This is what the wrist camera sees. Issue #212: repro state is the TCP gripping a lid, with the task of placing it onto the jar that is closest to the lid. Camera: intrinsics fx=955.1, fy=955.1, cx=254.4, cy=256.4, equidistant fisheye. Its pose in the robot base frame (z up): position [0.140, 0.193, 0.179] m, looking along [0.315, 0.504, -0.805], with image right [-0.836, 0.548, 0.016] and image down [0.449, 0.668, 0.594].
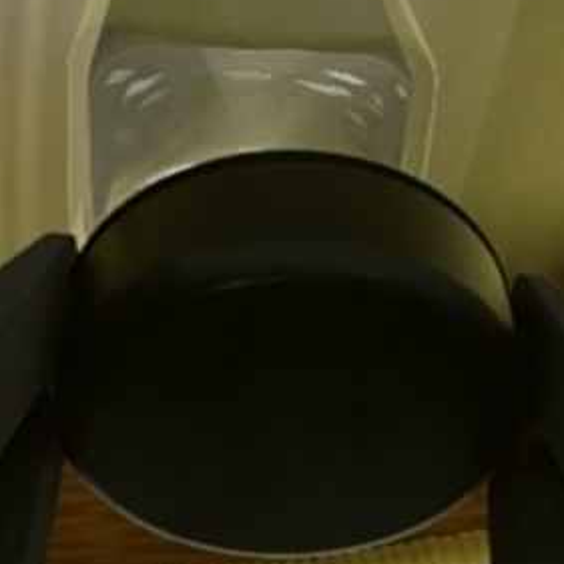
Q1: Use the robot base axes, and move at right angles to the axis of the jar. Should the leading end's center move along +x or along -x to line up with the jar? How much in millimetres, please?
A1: +x, 3.5 mm
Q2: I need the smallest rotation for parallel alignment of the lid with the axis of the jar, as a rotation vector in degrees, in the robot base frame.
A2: [3, -4, 0]
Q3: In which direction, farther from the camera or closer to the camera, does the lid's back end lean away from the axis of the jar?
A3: Farther
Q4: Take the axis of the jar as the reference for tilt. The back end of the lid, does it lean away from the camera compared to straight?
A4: Yes
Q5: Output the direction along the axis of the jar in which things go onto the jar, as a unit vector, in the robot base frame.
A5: [0.00, 0.00, -1.00]
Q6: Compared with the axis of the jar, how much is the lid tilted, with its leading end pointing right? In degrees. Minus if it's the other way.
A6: 1
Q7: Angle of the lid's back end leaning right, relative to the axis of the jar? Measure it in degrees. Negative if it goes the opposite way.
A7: -1
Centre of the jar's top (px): (246, 306)
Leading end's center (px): (286, 331)
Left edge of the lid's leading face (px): (66, 335)
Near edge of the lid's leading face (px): (282, 145)
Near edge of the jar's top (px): (237, 144)
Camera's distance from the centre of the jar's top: 9.7 cm
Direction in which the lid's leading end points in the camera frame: [0.00, -0.66, 0.75]
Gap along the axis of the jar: 4.4 mm
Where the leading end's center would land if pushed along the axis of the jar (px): (285, 302)
